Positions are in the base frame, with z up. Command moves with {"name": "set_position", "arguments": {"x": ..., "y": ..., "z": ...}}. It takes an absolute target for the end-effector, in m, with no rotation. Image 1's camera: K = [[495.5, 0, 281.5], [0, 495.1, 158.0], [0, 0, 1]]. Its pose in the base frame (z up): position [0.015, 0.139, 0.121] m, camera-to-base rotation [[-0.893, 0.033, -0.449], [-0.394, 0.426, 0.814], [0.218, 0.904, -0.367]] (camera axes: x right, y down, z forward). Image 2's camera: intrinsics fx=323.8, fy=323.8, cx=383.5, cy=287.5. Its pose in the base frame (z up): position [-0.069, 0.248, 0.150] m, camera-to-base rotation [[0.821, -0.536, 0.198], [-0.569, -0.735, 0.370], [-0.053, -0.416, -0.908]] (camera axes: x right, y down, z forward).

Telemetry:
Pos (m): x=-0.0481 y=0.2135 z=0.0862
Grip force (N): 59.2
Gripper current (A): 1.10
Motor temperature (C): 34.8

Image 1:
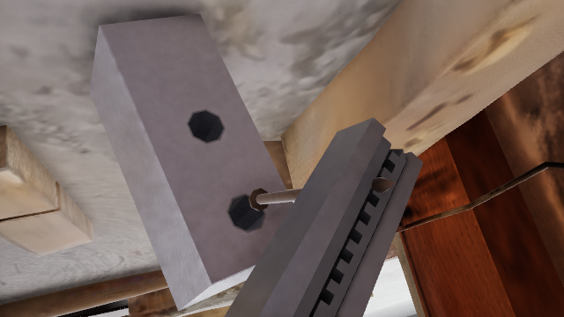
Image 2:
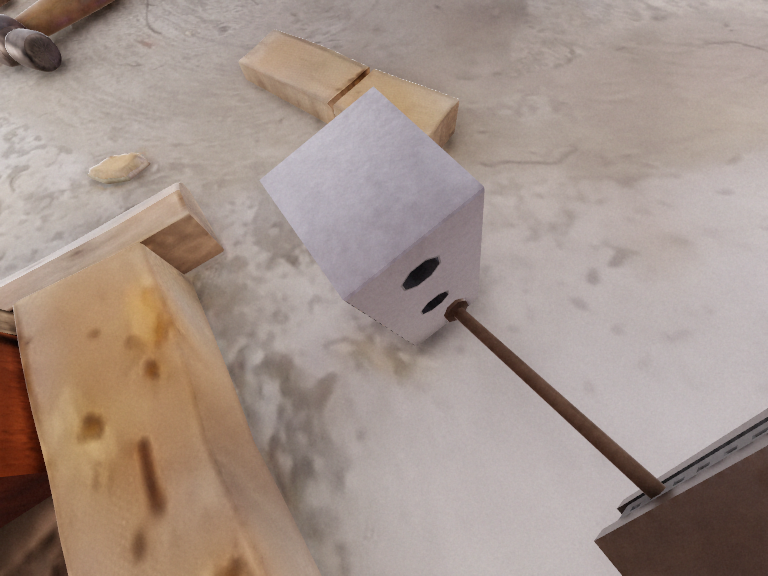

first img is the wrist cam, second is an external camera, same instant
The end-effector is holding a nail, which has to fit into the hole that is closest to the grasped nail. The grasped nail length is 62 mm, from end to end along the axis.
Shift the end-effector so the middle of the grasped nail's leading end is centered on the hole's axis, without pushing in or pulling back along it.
{"name": "set_position", "arguments": {"x": -0.0487, "y": 0.2135, "z": 0.0861}}
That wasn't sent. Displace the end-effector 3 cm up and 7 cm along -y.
{"name": "set_position", "arguments": {"x": -0.0481, "y": 0.1435, "z": 0.1162}}
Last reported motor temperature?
34.8 C
